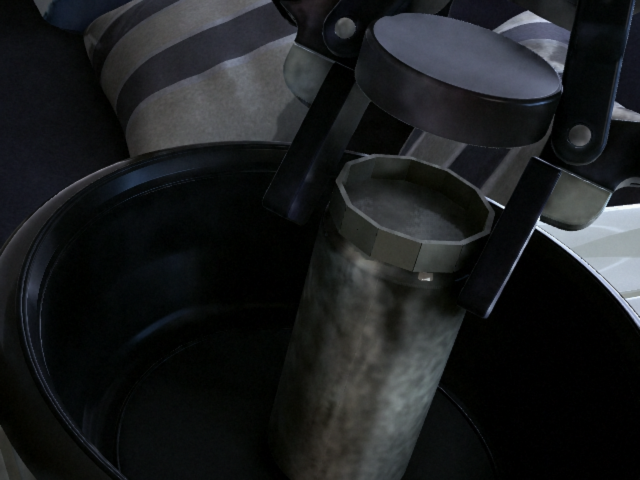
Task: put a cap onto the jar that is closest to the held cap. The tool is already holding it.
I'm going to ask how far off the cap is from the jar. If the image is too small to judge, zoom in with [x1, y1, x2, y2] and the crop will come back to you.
[310, 0, 620, 310]
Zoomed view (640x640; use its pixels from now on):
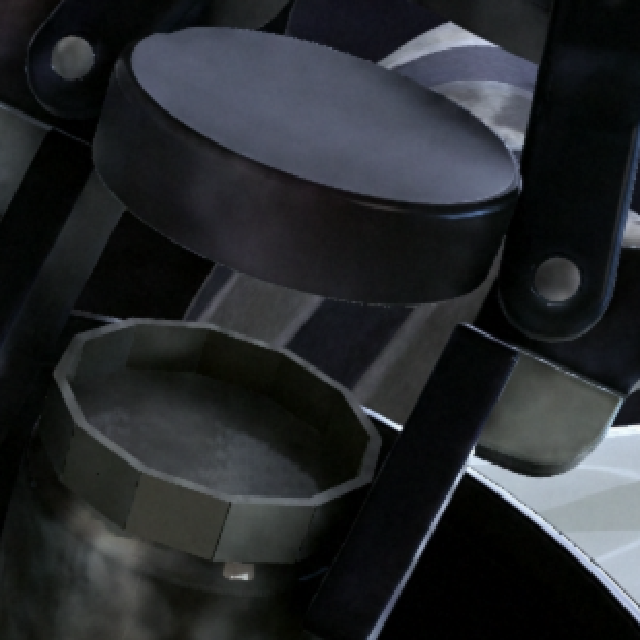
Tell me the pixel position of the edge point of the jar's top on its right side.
(382, 458)
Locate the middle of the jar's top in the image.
(219, 406)
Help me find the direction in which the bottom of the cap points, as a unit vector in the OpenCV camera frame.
[-0.24, 0.82, 0.52]
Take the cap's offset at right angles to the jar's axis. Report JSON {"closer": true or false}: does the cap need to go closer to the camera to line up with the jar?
{"closer": true}
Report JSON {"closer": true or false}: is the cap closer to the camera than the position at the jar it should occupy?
{"closer": false}
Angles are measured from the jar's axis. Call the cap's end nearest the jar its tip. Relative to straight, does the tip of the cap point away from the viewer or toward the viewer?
toward
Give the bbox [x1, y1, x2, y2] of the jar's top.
[54, 318, 379, 505]
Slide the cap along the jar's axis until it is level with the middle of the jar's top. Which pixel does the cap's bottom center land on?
(226, 402)
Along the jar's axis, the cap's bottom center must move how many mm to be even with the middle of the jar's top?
26 mm
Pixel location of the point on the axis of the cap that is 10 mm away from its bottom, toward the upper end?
(320, 118)
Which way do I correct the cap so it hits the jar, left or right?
left
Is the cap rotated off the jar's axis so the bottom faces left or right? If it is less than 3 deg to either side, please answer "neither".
neither
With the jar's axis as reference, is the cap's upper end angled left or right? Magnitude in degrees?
Right, 1.0 deg
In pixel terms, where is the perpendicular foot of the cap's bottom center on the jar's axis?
(283, 207)
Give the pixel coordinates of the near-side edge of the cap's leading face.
(265, 283)
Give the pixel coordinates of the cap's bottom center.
(290, 203)
